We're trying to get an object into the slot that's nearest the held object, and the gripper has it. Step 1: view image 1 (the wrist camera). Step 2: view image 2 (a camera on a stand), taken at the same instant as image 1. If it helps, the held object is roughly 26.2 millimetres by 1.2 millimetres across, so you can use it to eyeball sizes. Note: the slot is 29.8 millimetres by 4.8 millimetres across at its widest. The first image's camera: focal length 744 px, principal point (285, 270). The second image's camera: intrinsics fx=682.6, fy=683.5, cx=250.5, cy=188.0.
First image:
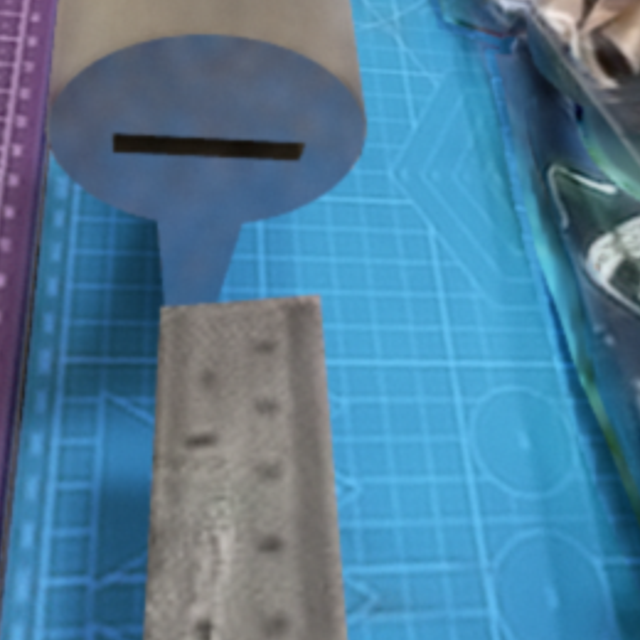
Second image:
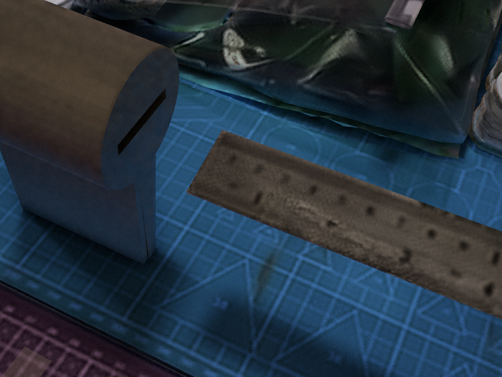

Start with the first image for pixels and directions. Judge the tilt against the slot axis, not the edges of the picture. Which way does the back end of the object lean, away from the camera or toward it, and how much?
Toward the camera, 5 degrees.
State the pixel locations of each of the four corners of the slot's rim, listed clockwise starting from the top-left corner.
(112, 133), (305, 143), (300, 160), (113, 152)
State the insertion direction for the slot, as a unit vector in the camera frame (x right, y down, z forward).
[-0.06, -0.89, 0.45]
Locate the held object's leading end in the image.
(240, 302)
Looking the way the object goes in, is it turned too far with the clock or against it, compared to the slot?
Against it
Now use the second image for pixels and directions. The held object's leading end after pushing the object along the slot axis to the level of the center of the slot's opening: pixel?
(153, 139)
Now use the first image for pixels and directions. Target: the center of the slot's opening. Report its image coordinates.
(209, 147)
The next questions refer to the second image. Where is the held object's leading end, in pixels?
(205, 160)
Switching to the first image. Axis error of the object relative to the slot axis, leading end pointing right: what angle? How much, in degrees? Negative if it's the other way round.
1
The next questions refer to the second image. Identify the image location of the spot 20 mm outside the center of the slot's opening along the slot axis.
(197, 143)
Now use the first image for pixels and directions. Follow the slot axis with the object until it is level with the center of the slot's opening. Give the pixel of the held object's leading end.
(236, 197)
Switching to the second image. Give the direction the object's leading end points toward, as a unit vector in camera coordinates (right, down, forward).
[-0.89, -0.34, 0.29]
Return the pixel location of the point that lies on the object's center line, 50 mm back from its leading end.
(342, 213)
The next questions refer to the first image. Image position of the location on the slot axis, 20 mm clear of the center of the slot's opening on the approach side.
(211, 260)
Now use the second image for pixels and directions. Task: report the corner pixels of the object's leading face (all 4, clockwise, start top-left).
(222, 129), (222, 131), (187, 193), (186, 191)
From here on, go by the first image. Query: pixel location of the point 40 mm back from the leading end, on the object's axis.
(243, 560)
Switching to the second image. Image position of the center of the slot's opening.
(142, 120)
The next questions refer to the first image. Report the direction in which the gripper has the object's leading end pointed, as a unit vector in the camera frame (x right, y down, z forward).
[-0.04, -0.85, 0.53]
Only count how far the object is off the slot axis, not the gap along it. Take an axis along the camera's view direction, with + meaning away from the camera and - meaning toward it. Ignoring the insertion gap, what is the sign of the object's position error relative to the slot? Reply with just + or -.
+
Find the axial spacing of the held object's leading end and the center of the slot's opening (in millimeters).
20.2 mm
